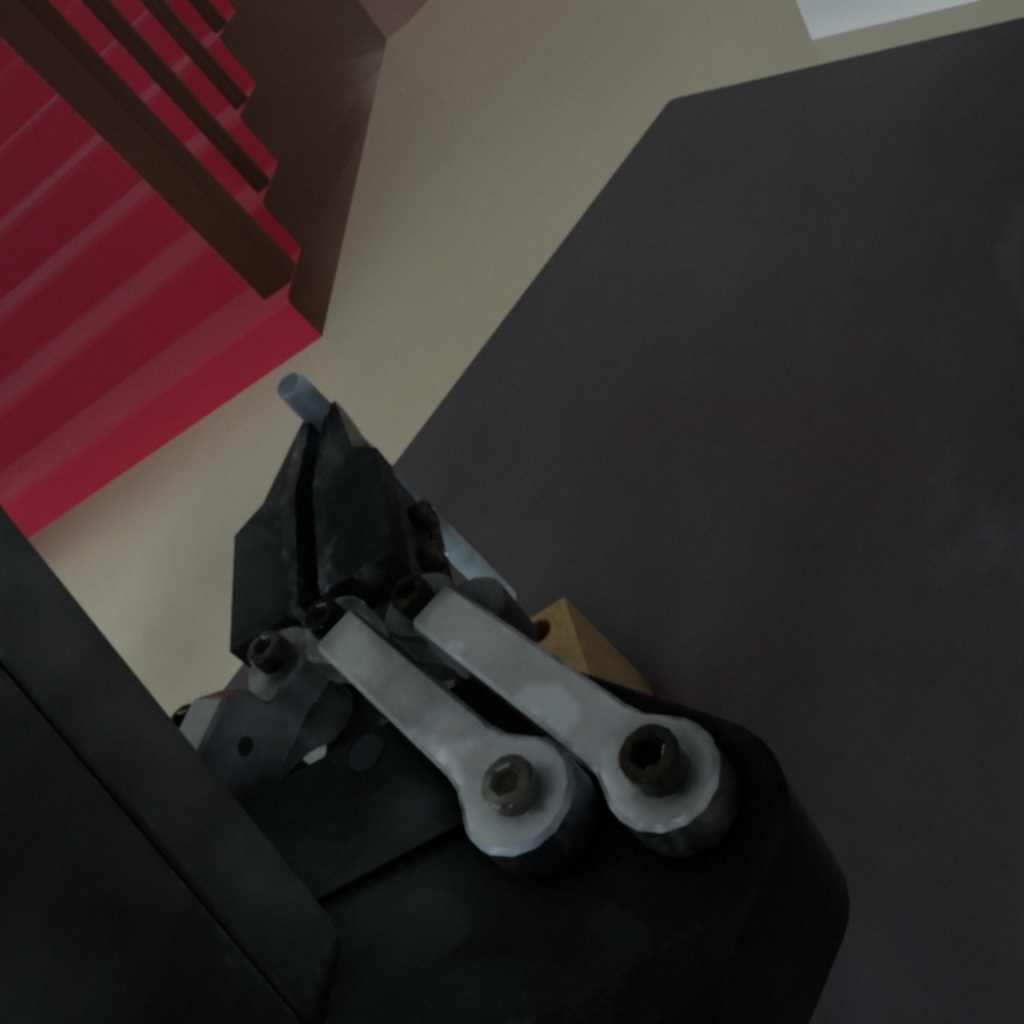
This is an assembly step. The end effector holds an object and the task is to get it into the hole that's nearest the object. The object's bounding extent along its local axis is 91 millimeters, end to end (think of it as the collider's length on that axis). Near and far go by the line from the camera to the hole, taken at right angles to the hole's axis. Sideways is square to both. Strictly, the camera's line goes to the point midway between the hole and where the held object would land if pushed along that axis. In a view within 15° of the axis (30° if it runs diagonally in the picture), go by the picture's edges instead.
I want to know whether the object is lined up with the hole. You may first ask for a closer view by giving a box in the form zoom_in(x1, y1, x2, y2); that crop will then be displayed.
zoom_in(390, 490, 580, 680)
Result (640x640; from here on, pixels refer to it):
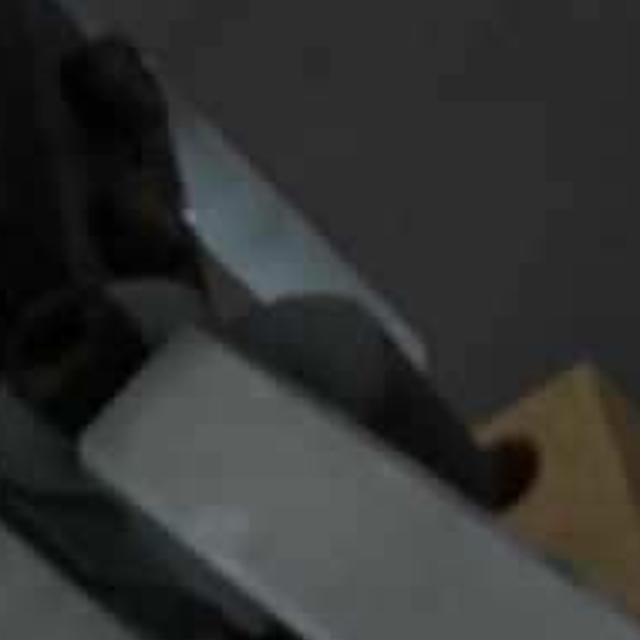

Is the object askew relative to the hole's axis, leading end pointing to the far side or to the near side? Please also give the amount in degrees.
11° to the far side

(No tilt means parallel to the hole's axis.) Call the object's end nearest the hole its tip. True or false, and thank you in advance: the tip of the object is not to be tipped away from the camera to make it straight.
True

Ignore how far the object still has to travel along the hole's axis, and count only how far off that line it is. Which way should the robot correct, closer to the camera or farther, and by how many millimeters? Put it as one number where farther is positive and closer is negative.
+4.4 mm

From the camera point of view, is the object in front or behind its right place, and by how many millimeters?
In front, 4.4 mm
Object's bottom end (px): (392, 369)
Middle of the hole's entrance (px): (501, 476)
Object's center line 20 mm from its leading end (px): (270, 247)
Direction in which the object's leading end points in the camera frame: [0.44, 0.51, 0.74]
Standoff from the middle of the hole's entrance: 20.0 mm
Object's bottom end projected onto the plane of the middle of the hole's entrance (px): (530, 500)
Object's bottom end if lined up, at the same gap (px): (364, 346)
